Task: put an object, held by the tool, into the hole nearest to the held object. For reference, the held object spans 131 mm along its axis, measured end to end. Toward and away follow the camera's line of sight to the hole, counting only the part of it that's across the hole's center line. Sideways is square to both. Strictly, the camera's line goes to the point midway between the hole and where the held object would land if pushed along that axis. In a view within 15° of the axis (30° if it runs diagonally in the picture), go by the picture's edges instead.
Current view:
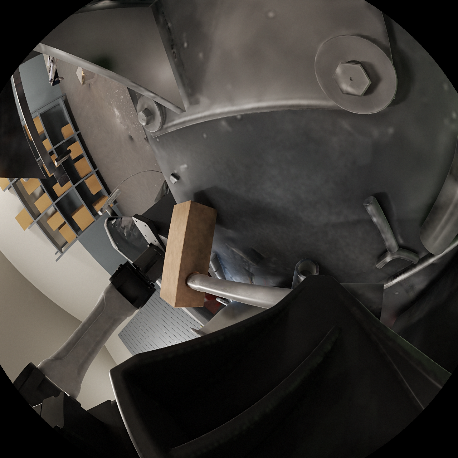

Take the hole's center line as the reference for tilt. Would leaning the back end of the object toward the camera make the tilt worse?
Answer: Yes

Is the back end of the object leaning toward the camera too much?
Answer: Yes

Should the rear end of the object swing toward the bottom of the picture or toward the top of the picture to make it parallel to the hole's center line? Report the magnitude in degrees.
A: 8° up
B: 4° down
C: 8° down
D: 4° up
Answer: B

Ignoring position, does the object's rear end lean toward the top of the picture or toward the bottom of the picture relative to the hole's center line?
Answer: Up

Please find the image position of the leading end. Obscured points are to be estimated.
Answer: x=194, y=280

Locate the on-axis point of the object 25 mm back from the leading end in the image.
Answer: x=212, y=285

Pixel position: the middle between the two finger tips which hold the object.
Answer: x=323, y=292

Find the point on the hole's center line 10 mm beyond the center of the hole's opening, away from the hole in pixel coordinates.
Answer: x=199, y=282

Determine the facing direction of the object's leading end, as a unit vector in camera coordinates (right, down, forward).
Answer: [-0.66, 0.10, 0.74]

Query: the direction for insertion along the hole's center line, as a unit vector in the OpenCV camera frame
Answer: [-0.67, 0.02, 0.74]

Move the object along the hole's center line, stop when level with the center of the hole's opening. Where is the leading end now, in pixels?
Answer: x=193, y=280
